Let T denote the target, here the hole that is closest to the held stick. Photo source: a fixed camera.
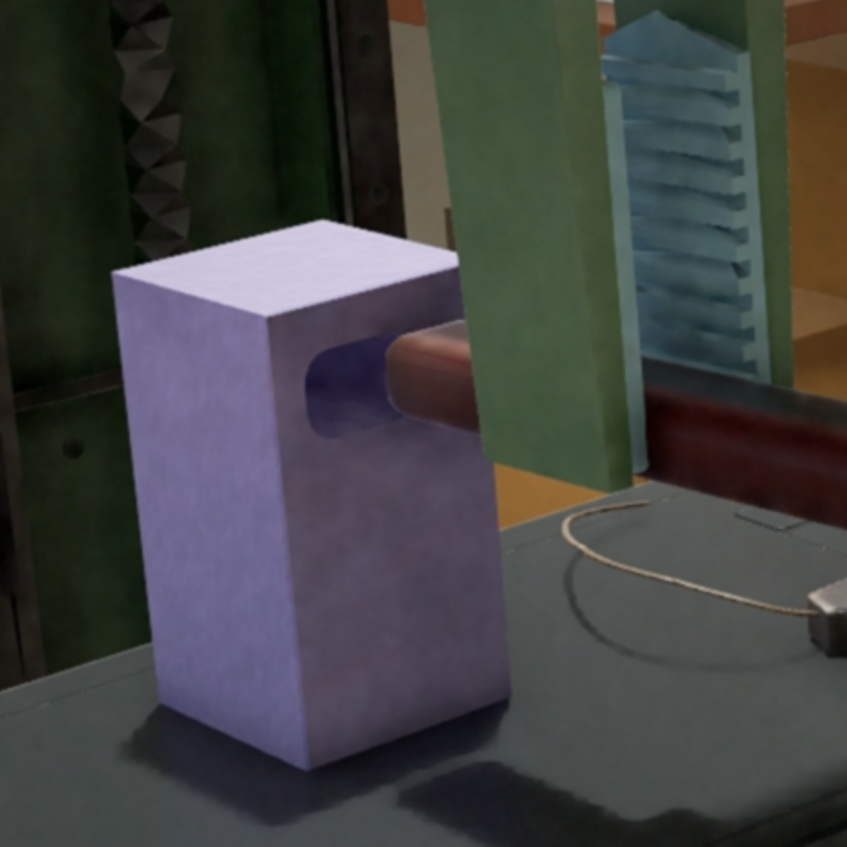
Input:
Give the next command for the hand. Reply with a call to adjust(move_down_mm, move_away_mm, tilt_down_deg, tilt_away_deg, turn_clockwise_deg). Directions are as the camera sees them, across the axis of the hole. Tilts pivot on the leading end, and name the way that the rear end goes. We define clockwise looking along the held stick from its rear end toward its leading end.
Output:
adjust(4.9, -5.9, 2, 1, 0)
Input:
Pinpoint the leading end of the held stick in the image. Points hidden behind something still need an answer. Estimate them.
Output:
(423, 364)
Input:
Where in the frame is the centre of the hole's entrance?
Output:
(360, 385)
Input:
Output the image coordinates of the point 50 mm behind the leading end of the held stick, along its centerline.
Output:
(677, 425)
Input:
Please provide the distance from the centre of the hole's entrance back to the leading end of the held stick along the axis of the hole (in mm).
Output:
4 mm
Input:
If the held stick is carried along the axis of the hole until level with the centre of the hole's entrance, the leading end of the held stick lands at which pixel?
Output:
(405, 359)
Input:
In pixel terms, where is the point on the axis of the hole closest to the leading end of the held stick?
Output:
(377, 390)
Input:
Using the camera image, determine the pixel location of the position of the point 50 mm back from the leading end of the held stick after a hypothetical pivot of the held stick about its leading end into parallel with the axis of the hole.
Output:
(680, 438)
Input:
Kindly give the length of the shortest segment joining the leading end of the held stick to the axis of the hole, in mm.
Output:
8 mm
